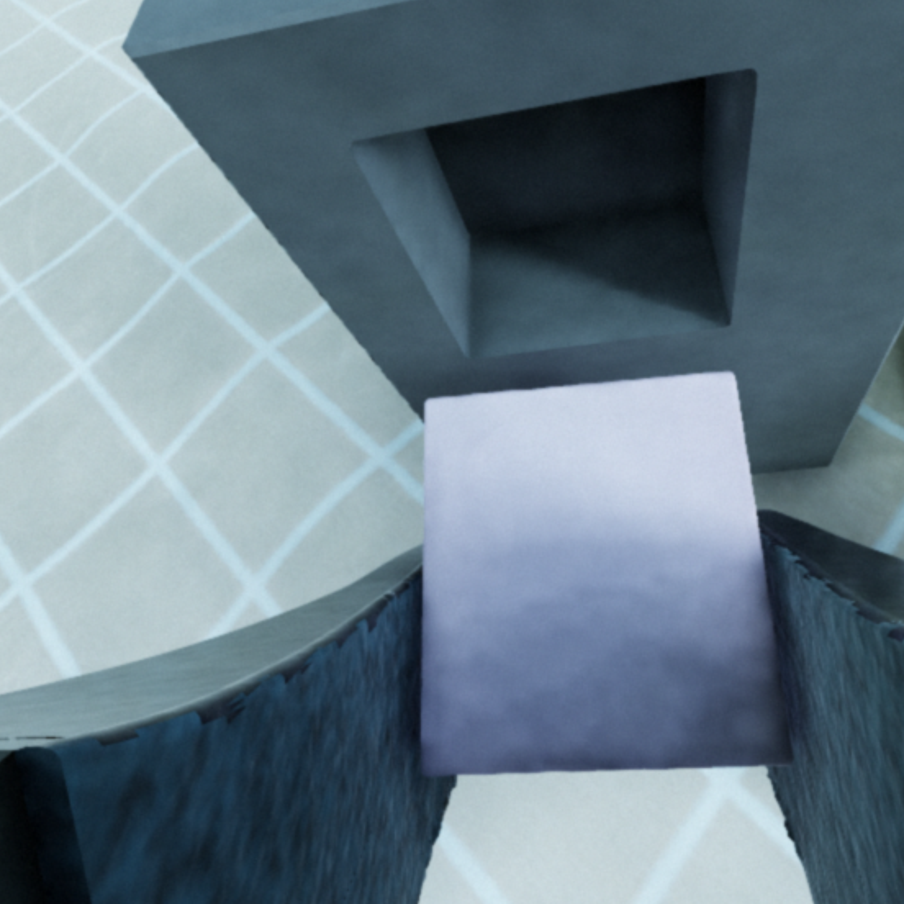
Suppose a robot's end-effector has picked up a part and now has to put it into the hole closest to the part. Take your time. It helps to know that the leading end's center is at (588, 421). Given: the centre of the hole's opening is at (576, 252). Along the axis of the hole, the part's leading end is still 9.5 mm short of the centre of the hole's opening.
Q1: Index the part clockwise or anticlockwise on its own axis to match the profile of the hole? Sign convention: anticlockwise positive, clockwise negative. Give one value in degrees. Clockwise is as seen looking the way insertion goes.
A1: 2

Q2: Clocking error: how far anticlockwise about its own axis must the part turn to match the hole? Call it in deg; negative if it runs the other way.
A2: 2

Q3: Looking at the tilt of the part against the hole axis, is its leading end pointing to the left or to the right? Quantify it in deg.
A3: Right, 1°

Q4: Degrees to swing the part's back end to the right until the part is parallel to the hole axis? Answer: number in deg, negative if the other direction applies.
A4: 1

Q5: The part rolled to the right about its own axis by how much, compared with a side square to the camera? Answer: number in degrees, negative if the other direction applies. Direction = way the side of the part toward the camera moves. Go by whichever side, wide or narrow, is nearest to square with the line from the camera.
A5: -3

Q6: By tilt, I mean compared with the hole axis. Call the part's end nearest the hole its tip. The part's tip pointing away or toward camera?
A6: toward

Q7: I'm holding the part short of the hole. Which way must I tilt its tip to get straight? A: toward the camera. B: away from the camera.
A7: B

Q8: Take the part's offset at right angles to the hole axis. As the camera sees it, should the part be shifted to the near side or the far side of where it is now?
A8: the near side
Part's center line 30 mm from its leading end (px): (604, 653)
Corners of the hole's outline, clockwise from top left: (345, 142), (759, 66), (730, 325), (468, 361)
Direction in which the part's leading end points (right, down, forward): [-0.05, -0.94, 0.34]
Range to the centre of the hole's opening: 7.6 cm
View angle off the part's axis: 74°
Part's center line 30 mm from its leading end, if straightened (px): (608, 651)
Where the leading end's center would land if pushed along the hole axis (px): (583, 363)
